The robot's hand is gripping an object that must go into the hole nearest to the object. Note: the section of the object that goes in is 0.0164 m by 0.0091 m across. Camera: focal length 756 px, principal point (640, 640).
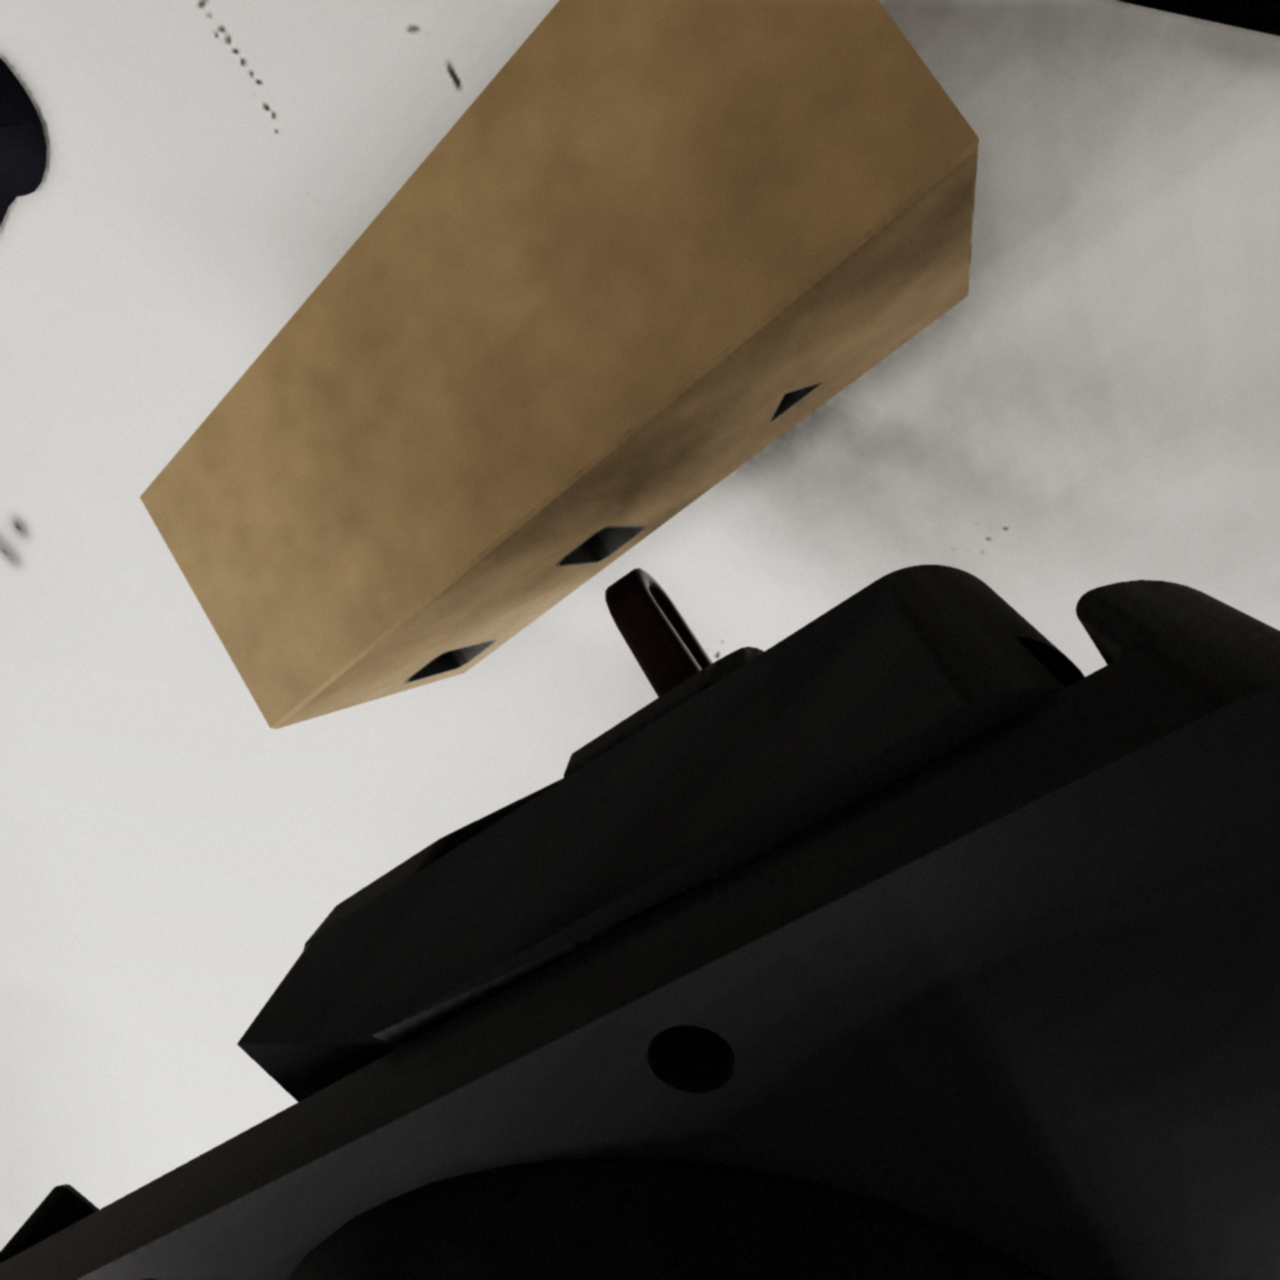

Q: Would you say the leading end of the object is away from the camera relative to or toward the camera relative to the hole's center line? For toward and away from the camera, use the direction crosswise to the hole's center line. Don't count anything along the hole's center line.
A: Away
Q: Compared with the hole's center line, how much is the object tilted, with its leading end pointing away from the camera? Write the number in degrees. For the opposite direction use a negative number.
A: 0.9
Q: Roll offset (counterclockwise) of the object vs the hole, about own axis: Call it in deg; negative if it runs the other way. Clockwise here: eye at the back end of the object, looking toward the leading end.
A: -7.8
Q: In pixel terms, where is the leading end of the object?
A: (622, 577)
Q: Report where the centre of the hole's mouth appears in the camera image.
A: (602, 545)
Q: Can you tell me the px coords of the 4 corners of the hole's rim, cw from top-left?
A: (555, 565), (603, 527), (645, 527), (601, 561)
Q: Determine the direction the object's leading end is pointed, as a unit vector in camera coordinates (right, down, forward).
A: [-0.52, -0.84, 0.11]
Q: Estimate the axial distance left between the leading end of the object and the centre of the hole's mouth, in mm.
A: 6.5
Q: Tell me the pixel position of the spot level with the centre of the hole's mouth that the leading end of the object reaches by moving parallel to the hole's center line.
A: (604, 547)
